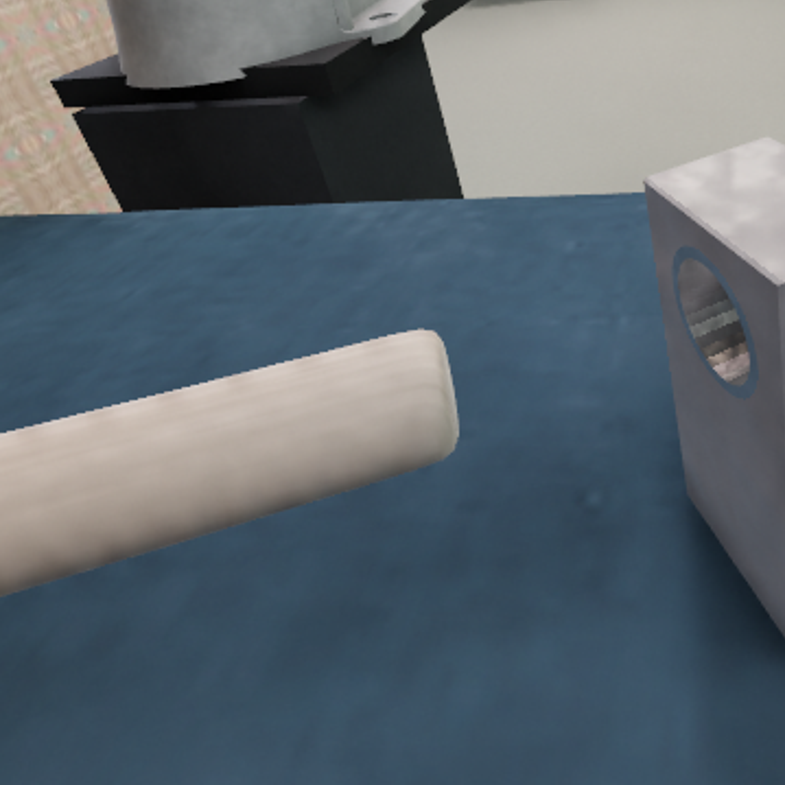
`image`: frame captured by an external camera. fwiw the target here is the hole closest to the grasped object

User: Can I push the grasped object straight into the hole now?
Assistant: Not yet. Tilt the grasped object's tail end 8° toward the bottom of the picture and 4° nearer to the camera, pivoting on its leading end. Move the grasped object 4.5 mm toward the bottom of the picture. Then guide it straight in.

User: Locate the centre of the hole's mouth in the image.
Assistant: (711, 321)

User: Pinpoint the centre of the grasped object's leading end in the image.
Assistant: (450, 387)

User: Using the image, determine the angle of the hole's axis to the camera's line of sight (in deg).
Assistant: 68°

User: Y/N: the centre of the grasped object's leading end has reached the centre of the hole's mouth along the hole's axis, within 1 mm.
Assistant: no

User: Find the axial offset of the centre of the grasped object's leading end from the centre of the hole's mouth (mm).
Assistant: 32.3 mm

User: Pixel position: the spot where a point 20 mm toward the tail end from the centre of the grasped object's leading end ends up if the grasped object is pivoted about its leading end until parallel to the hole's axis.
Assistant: (260, 464)

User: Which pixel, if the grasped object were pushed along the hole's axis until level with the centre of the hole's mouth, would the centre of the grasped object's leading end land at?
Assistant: (696, 288)
